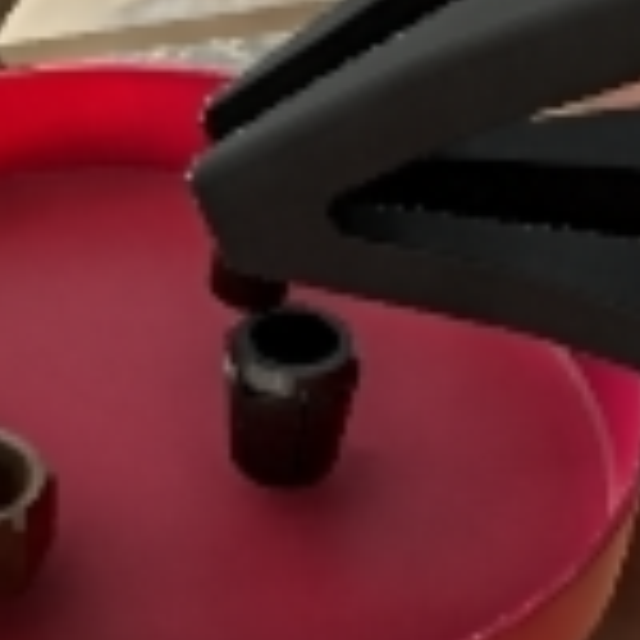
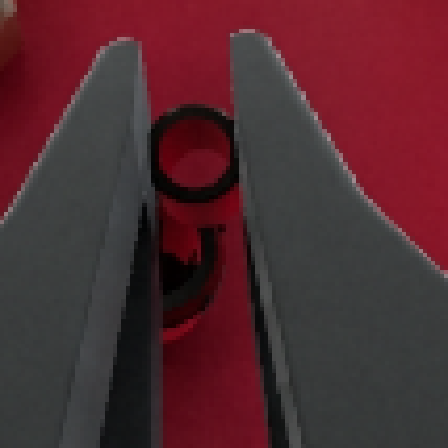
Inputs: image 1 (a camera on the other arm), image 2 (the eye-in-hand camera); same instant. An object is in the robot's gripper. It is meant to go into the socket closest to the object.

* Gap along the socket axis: 2.4 mm
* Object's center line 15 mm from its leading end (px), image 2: (194,152)
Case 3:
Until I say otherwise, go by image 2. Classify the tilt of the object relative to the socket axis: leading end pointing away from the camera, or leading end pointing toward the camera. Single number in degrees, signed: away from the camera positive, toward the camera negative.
+9
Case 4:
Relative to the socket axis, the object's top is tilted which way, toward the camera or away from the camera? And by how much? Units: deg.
Toward, 9°
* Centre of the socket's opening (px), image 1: (294,338)
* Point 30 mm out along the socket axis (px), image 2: (148,147)
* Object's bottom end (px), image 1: (247,286)
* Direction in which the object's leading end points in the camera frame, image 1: [-0.13, 0.70, 0.70]
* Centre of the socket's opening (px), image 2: (150,248)
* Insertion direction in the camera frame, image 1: [0.00, 0.78, 0.62]
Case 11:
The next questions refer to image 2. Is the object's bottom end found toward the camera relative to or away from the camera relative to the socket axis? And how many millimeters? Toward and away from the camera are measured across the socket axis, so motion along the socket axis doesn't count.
Away, 6.7 mm
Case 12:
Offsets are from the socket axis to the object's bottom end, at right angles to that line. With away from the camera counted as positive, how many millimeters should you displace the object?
-6.7 mm
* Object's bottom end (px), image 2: (202,181)
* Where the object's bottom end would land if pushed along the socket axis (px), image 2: (201,188)
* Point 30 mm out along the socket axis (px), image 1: (318,117)
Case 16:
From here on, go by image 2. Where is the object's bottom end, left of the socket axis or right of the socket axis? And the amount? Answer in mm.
Right, 5.0 mm
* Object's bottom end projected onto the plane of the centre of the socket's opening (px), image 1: (245,302)
